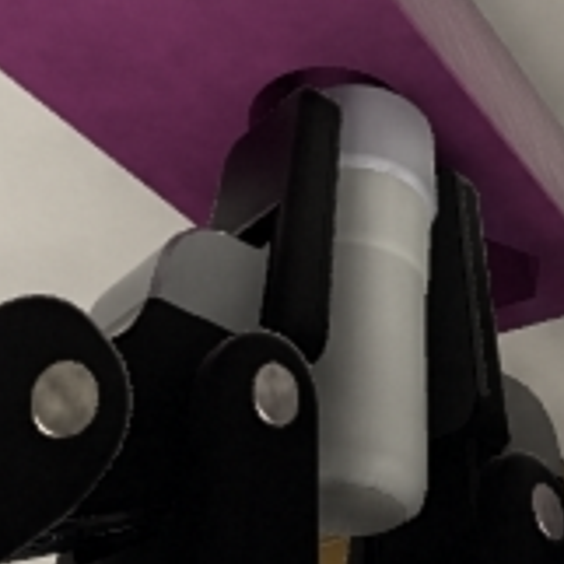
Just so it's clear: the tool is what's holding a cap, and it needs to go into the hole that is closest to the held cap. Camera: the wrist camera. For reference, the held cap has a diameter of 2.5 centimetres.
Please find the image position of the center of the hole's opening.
(330, 129)

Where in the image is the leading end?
(356, 137)

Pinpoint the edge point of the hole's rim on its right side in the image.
(414, 135)

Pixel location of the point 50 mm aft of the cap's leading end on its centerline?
(336, 494)

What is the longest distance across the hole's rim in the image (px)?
168 px

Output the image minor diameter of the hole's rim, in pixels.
116 px

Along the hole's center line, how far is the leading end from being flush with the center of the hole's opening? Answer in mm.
2.5 mm

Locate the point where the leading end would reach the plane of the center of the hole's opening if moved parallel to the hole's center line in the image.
(356, 126)

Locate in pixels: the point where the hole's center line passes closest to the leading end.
(329, 140)

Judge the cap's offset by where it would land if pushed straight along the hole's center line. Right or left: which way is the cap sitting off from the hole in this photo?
right

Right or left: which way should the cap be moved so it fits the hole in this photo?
left

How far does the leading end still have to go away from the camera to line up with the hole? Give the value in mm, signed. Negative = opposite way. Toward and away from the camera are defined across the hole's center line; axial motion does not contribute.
1.2

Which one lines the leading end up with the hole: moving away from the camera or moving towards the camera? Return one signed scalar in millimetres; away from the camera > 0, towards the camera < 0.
1.2
